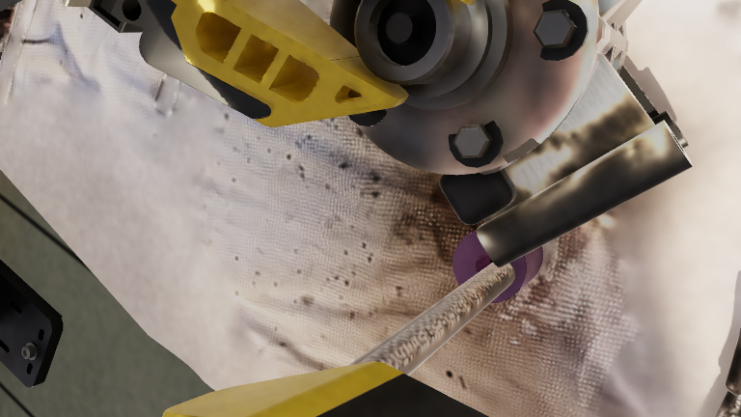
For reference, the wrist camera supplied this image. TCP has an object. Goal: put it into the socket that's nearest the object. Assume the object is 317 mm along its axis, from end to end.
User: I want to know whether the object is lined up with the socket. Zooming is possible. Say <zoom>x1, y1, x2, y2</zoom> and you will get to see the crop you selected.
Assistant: <zoom>430, 200, 580, 350</zoom>
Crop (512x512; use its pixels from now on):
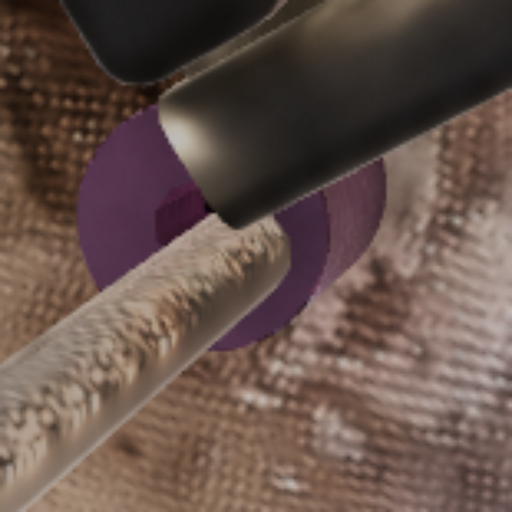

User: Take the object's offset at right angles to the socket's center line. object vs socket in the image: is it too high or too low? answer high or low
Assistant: high

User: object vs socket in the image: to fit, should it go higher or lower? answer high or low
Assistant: low

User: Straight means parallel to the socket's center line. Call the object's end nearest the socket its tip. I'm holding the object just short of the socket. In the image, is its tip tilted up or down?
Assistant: Up

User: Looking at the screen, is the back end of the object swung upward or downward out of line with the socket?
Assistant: downward

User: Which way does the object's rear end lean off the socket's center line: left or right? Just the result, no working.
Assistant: Left

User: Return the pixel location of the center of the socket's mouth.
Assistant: (198, 225)

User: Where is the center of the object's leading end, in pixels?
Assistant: (247, 248)

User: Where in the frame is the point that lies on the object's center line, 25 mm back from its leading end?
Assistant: (187, 296)

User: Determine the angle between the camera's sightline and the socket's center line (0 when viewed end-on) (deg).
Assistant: 18

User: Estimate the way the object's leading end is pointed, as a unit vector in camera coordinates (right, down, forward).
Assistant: [0.47, -0.13, 0.87]

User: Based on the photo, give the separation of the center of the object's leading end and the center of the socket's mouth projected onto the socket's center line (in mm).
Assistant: 25.4

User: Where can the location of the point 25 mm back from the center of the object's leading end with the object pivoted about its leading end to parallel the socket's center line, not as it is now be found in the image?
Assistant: (194, 286)

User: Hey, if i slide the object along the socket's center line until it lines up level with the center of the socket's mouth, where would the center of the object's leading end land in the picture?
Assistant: (293, 215)

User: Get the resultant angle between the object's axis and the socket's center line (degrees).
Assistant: 3
